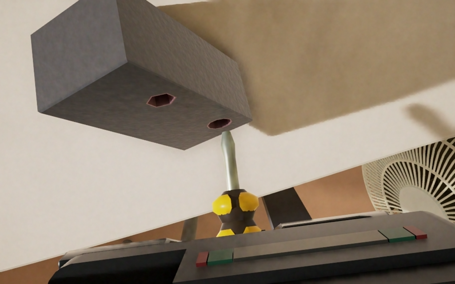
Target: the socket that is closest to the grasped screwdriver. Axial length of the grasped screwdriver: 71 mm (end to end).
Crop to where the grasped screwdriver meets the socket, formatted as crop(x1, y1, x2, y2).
crop(180, 100, 290, 210)
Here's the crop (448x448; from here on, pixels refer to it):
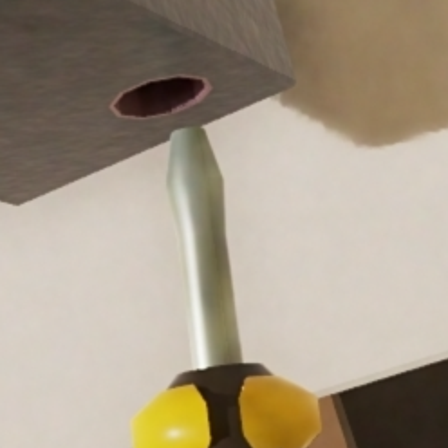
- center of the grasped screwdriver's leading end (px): [188, 131]
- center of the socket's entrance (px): [160, 97]
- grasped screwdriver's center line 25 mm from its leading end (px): [224, 402]
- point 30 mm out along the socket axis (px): [237, 409]
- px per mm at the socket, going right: 10.8
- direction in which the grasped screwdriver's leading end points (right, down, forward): [-0.13, -0.97, 0.22]
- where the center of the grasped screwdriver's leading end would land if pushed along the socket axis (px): [178, 94]
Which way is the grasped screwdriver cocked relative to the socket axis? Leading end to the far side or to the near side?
near side
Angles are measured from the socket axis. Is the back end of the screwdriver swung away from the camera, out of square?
Yes
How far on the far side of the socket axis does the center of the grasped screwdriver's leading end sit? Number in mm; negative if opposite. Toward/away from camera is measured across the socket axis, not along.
0.3
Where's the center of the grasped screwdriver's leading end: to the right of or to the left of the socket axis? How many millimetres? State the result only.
right, 1.7 mm
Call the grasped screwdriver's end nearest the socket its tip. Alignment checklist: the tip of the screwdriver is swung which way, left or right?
right
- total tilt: 8°
